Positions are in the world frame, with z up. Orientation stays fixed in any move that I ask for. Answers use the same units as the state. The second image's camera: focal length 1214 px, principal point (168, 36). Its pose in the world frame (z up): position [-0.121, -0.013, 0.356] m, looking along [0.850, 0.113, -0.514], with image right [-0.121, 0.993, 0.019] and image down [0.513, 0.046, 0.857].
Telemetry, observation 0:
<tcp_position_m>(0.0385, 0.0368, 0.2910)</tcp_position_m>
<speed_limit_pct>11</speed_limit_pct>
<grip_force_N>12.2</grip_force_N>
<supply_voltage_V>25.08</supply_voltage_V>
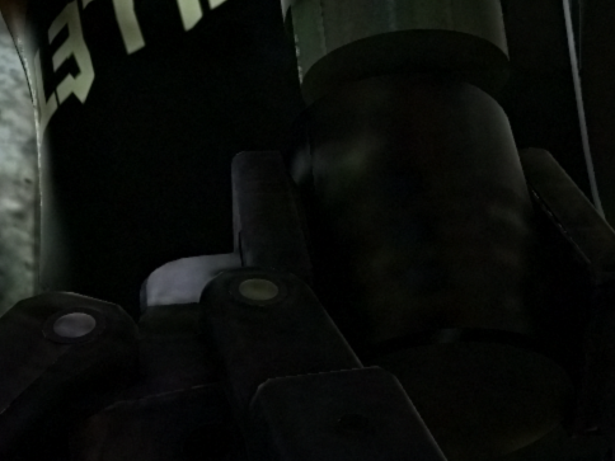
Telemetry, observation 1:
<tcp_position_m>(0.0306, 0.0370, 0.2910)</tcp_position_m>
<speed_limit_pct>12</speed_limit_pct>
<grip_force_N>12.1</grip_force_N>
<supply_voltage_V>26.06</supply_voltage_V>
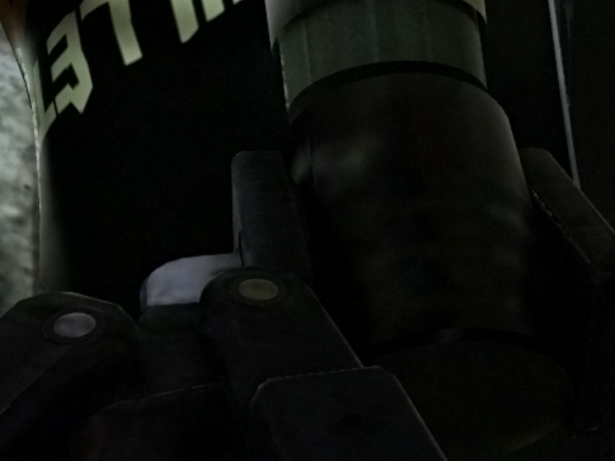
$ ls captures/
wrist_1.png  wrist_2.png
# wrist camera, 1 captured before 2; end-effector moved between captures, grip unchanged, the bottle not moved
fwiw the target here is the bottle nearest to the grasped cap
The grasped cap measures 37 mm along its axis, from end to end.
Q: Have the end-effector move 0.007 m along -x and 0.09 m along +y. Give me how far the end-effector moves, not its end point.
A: (-0.0070, 0.0900, 0.0000)
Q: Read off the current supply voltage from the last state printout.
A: 26.06 V
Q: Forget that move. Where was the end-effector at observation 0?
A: (0.0385, 0.0368, 0.2910)
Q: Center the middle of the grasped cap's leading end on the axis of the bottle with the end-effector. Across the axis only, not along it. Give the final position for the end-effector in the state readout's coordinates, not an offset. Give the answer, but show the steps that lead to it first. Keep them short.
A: Now at (0.0306, 0.0370, 0.2910)
Move by (0.0019, 0.0004, 0.0000)
x: 0.0306 + 0.0019 = 0.0325
y: 0.0370 + 0.0004 = 0.0374
z: 0.2910 + 0.0000 = 0.2910
So: (0.0325, 0.0374, 0.2910)
